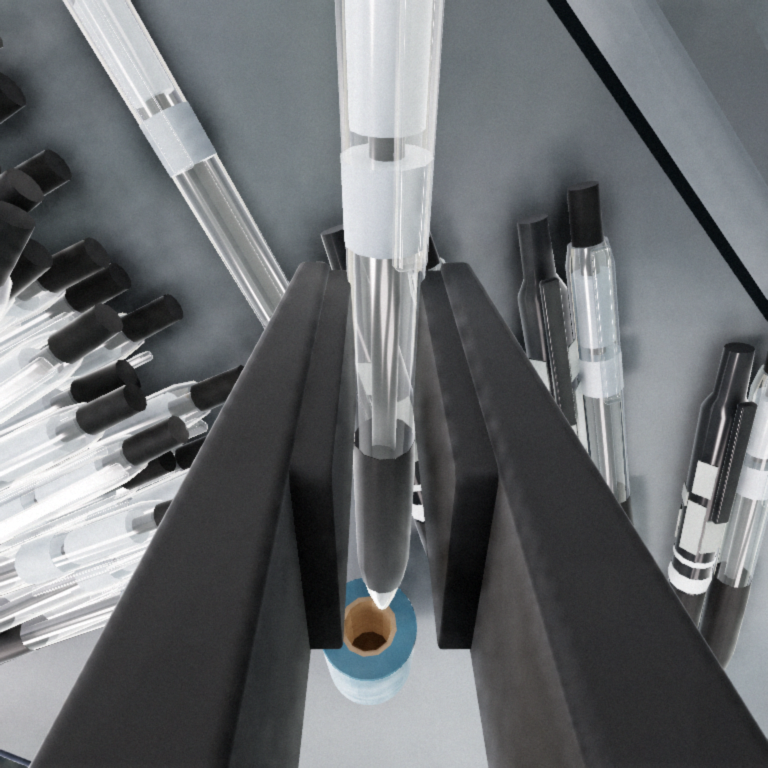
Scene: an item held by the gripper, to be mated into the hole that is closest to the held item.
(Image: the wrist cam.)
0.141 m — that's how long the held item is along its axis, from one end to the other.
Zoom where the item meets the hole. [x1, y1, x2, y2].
[280, 490, 500, 710]
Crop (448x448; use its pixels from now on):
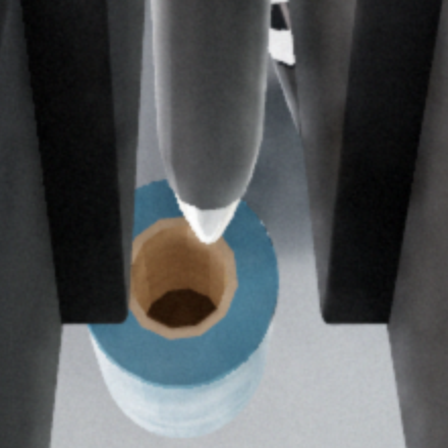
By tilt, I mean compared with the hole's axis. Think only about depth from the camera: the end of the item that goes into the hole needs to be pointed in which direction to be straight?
Away from the camera
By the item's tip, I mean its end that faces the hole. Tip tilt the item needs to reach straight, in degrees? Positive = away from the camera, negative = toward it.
+10°
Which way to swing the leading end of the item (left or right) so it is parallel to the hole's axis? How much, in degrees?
Right, 1 degree
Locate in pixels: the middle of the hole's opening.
(179, 275)
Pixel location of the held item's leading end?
(208, 234)
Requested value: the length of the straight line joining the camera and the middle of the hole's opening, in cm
15.0 cm
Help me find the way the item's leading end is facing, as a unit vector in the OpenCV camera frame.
[-0.01, 0.77, 0.64]
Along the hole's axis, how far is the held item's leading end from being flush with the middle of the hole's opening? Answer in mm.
15.8 mm
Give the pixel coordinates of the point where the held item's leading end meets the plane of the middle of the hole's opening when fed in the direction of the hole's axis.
(208, 275)
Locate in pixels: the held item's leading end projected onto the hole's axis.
(176, 235)
